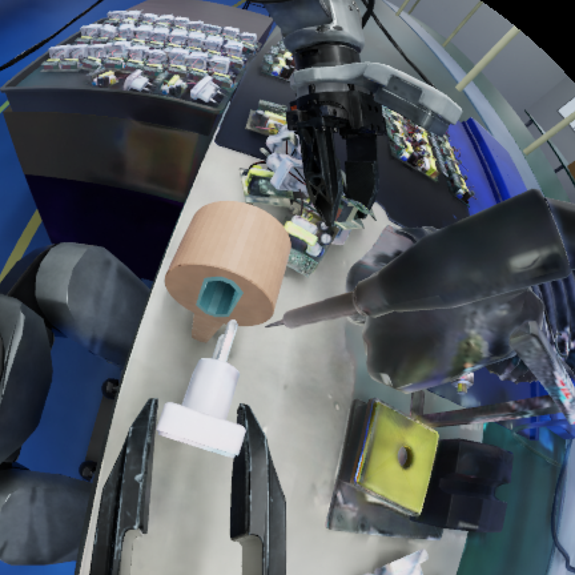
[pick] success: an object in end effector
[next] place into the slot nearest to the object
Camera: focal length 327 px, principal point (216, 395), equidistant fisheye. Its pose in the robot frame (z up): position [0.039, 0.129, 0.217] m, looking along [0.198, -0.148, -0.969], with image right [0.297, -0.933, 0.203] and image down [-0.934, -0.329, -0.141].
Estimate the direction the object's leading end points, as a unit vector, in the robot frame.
[1.00, 0.01, 0.03]
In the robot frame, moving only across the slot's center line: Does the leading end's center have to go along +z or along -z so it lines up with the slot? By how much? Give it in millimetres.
-z, 25.8 mm
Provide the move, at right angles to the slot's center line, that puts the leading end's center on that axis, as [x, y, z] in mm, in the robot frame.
[0.0, 6.8, -25.8]
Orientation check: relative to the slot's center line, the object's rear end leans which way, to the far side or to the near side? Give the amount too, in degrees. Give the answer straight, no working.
far side, 2°
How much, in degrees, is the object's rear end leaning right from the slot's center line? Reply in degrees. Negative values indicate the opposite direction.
0
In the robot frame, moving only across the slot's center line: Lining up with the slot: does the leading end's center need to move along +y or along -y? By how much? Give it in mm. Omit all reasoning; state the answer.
+y, 6.8 mm
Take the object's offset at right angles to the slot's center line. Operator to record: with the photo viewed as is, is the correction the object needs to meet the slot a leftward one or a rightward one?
Leftward
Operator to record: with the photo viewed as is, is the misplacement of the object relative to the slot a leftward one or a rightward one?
Rightward
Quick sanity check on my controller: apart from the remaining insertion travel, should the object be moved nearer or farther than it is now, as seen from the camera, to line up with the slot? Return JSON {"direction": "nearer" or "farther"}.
{"direction": "farther"}
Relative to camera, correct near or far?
Far
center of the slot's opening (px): (217, 299)
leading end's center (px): (228, 328)
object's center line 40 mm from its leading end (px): (198, 423)
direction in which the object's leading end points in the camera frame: [0.30, -0.94, 0.17]
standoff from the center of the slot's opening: 24.2 mm
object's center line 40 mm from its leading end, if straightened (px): (197, 423)
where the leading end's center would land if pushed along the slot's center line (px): (244, 280)
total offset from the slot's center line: 26.7 mm
